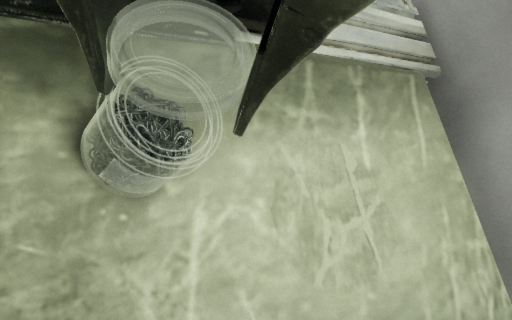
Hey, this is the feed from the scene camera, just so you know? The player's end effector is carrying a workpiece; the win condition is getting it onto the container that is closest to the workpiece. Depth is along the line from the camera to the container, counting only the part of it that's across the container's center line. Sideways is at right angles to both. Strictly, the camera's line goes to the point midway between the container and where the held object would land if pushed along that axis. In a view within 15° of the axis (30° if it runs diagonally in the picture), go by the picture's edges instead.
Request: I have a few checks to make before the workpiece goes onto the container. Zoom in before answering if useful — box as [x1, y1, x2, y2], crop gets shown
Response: [0, 0, 280, 280]
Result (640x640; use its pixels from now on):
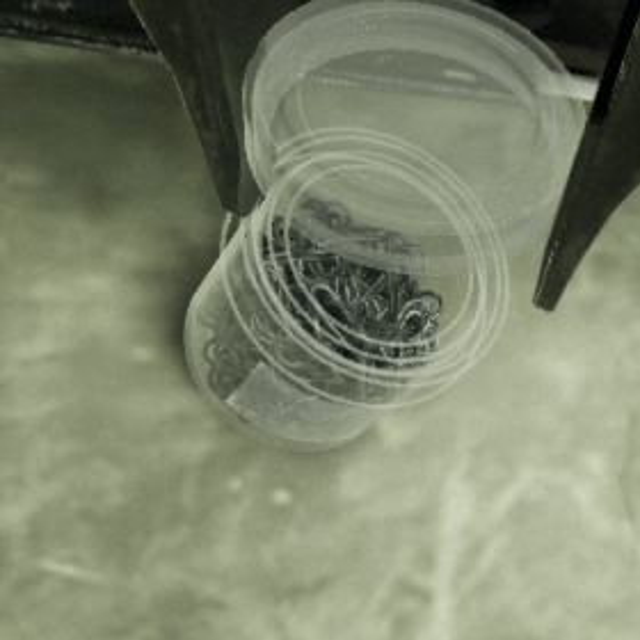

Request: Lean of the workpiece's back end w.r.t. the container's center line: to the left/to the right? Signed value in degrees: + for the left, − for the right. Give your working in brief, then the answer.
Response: Bottom at [415, 147]
10 mm back along its center line: [421, 107]
If it were straight, that would be at [440, 117]
The difference has a component of 21.1 px to the left
At about 5.95 px/mm, that's 21.1 / 5.95 = 3.5 mm
Its back end leans asin(3.5 / 10) = 20° that way, so its bottom points to the right
Answer: 20

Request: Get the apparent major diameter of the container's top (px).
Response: 242 px

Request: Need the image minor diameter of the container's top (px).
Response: 188 px

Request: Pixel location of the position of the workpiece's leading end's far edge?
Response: [489, 60]

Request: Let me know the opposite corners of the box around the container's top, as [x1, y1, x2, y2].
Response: [269, 147, 487, 361]

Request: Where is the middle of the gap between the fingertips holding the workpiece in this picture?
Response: [387, 264]

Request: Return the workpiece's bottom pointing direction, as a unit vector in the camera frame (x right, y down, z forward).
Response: [-0.23, 0.53, 0.81]

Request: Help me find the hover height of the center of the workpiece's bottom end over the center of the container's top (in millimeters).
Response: 30.8 mm

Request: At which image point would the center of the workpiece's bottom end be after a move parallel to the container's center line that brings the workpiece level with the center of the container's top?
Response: [349, 226]

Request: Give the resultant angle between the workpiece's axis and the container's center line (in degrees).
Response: 21°
